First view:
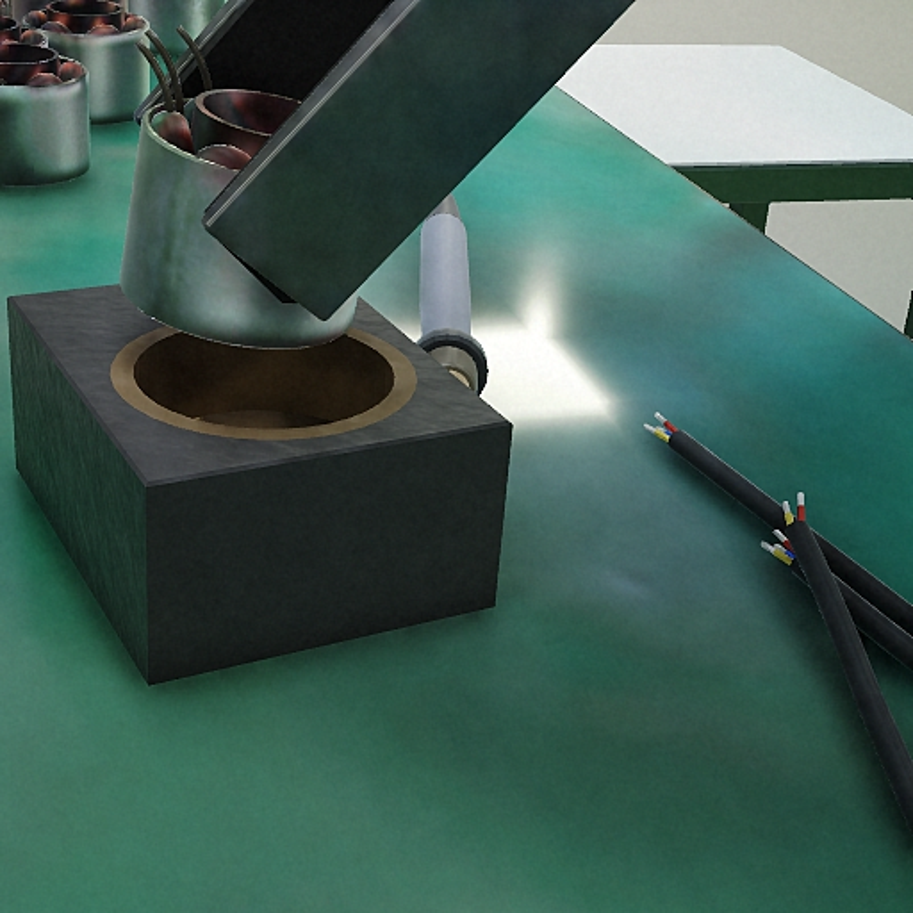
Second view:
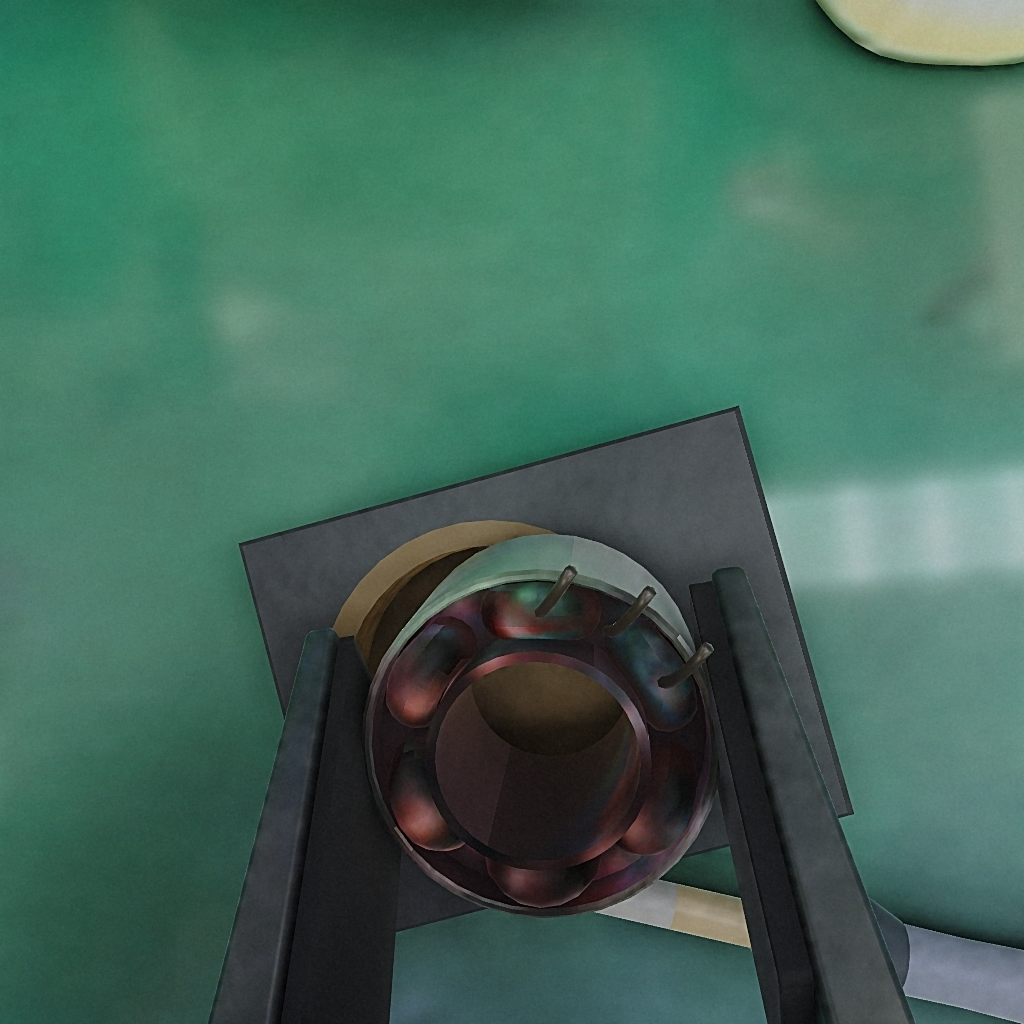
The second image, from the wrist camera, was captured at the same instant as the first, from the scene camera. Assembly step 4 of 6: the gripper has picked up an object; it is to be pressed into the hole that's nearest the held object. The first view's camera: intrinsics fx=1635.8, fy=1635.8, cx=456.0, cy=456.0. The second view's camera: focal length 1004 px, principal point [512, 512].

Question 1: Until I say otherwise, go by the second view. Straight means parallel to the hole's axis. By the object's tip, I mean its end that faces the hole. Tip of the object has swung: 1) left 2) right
2
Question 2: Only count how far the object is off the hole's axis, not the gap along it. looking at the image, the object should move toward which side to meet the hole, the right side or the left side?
the left side
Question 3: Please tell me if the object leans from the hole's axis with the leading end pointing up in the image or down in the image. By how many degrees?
up, 8 deg
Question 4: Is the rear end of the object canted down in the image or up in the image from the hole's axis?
down
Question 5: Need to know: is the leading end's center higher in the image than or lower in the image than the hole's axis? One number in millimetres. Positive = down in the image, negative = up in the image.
-4.4
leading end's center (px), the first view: [237, 298]
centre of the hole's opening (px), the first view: [265, 371]
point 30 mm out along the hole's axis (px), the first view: [268, 221]
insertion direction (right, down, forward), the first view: [-0.07, 0.89, 0.45]
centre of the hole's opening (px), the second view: [490, 693]
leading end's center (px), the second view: [550, 676]
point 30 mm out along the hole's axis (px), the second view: [475, 726]
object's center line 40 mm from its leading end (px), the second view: [535, 771]
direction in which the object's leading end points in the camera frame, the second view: [0.08, -0.12, 0.99]
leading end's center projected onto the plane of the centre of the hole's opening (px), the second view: [551, 667]
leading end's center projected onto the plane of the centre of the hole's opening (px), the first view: [236, 350]
